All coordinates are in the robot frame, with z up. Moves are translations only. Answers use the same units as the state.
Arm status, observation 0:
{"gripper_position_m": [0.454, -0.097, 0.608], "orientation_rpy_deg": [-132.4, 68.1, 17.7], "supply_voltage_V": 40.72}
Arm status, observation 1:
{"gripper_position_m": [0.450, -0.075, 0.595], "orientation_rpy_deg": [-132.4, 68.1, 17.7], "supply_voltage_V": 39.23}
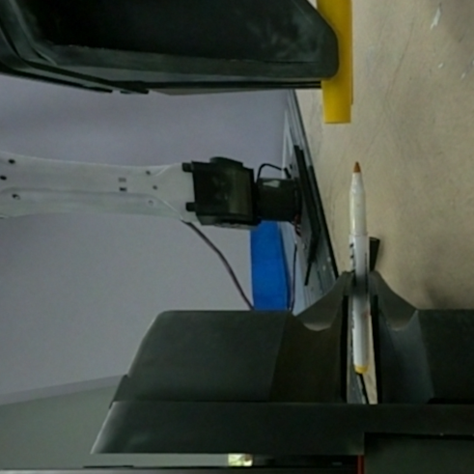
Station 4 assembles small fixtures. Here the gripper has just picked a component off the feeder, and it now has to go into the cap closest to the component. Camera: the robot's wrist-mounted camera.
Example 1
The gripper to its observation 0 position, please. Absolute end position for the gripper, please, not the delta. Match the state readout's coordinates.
[0.454, -0.097, 0.608]

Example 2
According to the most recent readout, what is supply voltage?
39.23 V
